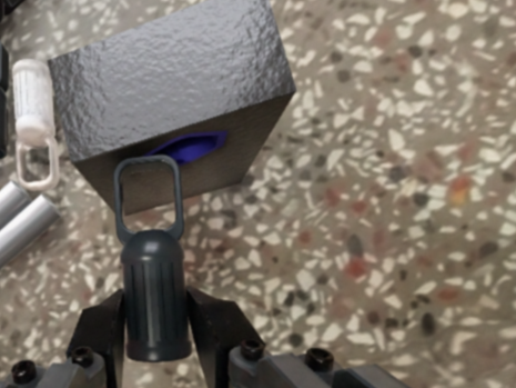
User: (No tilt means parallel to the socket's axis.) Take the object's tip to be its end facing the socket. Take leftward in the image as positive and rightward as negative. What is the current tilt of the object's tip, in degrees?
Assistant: -10°
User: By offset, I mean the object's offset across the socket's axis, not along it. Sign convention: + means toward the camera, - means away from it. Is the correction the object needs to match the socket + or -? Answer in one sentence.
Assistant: The correction is -.
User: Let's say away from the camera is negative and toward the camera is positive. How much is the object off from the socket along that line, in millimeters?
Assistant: +9.7 mm
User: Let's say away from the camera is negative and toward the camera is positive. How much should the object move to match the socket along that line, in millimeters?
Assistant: -9.7 mm
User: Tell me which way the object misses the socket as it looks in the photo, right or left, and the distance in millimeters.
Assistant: Left, 15.8 millimeters
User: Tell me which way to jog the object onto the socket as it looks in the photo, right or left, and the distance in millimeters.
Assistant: Right, 15.8 millimeters
